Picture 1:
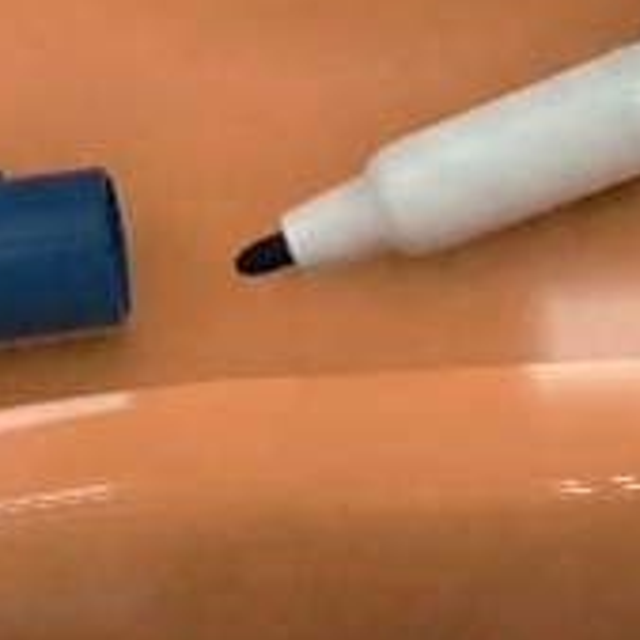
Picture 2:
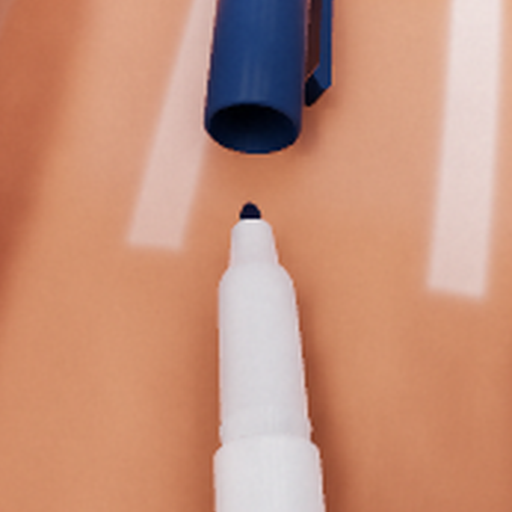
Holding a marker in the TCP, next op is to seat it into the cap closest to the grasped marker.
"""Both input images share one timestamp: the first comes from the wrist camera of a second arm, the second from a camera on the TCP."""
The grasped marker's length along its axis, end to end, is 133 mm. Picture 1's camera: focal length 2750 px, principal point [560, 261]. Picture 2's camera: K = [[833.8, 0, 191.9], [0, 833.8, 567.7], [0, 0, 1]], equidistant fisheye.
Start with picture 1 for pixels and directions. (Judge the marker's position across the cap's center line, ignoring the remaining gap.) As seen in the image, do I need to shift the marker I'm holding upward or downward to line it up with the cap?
upward
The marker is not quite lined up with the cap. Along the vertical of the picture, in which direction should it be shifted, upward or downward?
Upward
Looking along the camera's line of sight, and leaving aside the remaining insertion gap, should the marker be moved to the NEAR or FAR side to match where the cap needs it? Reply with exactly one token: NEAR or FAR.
NEAR
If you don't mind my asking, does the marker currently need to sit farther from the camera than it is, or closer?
closer
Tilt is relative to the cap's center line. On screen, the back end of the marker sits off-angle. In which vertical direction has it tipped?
Up
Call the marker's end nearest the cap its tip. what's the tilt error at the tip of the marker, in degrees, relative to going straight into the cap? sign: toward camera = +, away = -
-7°
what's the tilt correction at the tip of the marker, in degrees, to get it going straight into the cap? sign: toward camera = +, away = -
+7°
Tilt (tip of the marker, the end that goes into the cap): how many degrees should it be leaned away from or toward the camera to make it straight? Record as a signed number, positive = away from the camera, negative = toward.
-7°
